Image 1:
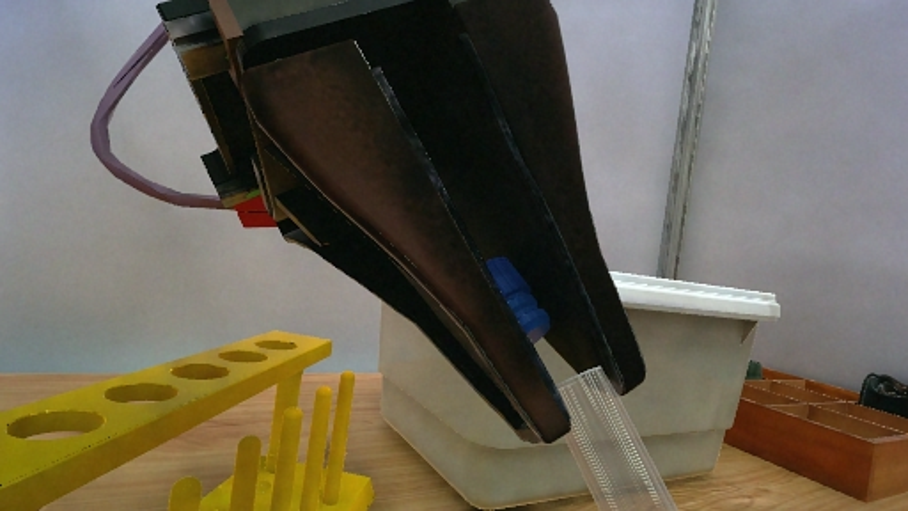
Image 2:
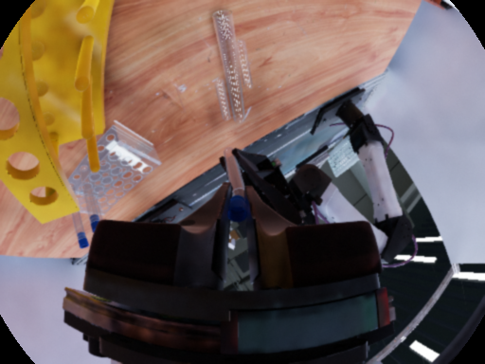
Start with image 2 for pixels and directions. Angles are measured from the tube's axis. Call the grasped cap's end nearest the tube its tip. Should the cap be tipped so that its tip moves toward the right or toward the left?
Its tip should move toward the left.
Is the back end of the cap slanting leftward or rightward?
It slants leftward.
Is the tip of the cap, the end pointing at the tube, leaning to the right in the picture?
Yes
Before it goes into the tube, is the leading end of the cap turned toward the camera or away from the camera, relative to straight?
away
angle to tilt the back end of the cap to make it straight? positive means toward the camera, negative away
-11°
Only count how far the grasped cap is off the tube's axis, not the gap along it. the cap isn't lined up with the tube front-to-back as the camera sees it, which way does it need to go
back, away from the camera
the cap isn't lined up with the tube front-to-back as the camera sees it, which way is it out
forward, toward the camera
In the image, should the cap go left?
No
